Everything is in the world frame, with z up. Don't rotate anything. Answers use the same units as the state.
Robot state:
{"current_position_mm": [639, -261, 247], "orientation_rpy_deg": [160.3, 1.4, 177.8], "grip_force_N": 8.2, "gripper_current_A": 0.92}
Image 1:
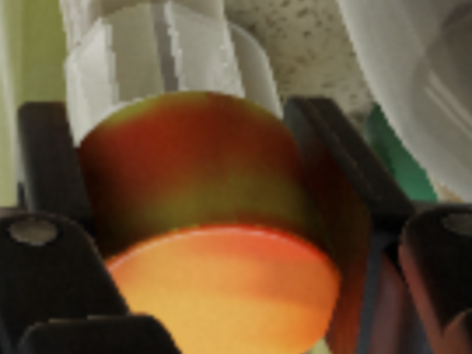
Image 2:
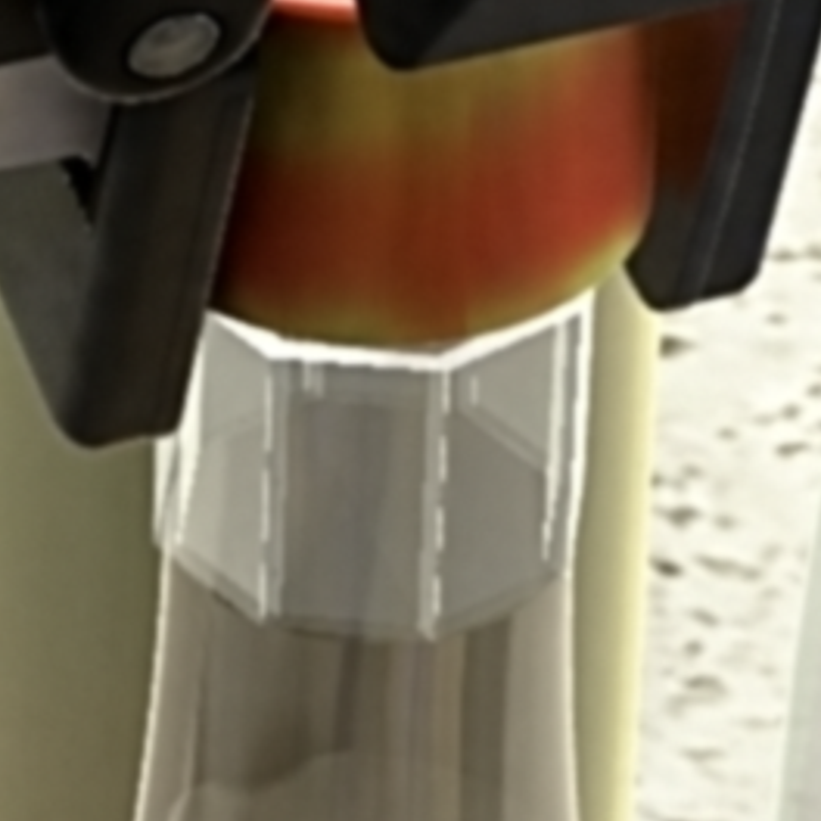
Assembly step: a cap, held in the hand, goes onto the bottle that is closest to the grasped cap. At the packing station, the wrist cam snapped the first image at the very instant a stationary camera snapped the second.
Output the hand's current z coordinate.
247

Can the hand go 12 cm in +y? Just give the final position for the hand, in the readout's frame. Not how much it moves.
[639, -141, 247]
